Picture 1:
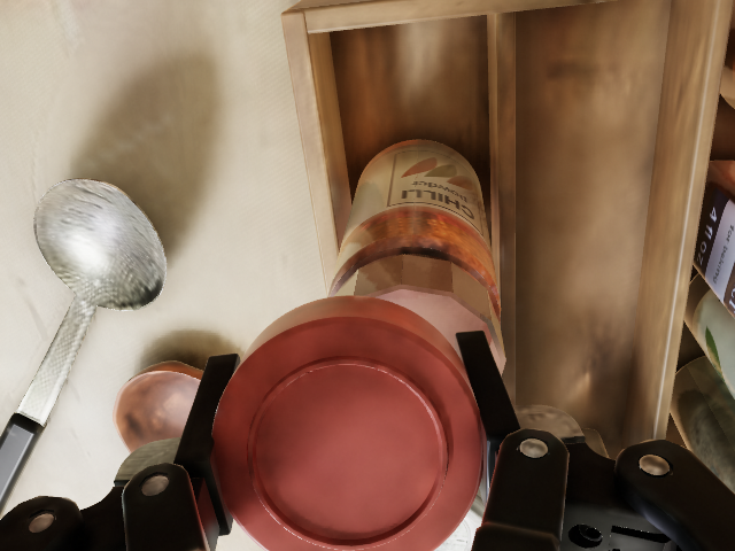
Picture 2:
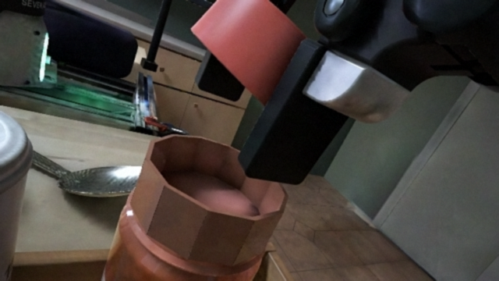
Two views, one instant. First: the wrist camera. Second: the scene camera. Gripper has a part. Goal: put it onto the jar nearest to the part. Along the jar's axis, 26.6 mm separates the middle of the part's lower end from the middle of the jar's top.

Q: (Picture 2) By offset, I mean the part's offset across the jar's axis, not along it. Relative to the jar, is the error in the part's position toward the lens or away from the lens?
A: Away from the lens
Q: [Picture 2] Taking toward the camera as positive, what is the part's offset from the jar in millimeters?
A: -13.6 mm
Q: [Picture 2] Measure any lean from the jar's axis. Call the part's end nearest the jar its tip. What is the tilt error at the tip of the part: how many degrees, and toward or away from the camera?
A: 6° toward the camera
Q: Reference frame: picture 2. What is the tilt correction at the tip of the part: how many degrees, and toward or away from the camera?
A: 6° away from the camera
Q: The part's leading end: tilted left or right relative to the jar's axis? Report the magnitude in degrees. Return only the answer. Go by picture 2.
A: 21° left
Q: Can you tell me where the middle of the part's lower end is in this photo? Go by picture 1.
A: [351, 417]
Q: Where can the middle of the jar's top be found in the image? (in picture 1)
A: [410, 364]
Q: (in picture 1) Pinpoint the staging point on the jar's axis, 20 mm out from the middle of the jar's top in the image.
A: [408, 416]
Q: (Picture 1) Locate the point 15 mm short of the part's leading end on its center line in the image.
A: [348, 443]
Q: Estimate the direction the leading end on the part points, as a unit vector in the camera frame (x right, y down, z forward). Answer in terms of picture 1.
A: [0.01, -0.14, 0.99]
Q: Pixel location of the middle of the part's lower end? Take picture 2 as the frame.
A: [251, 90]
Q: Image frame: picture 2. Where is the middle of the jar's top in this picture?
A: [221, 169]
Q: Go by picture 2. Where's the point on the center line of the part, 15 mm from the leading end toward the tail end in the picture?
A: [281, 59]
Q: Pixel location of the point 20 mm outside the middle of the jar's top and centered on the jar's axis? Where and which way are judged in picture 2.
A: [244, 115]
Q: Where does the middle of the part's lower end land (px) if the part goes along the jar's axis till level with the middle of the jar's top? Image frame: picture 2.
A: [224, 154]
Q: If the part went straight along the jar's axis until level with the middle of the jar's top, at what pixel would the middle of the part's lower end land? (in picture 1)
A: [362, 348]
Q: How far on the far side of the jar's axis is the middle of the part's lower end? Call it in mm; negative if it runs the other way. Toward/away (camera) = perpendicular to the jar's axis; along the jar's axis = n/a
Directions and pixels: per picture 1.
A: -3.8
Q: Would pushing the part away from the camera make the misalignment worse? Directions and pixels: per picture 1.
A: No
